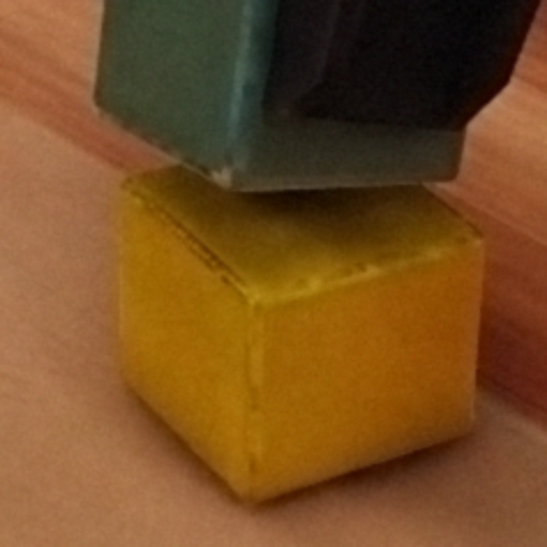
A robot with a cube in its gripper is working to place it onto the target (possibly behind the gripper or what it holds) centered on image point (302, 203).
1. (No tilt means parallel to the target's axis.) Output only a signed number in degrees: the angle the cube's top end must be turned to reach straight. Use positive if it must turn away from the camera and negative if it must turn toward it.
-13
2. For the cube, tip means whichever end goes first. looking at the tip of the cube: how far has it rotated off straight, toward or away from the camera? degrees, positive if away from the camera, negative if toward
-13°
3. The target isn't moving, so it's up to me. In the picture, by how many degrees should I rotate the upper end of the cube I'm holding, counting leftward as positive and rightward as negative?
6°
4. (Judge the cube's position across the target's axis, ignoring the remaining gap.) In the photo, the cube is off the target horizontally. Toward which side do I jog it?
The right side
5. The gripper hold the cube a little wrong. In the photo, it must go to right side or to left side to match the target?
Right side
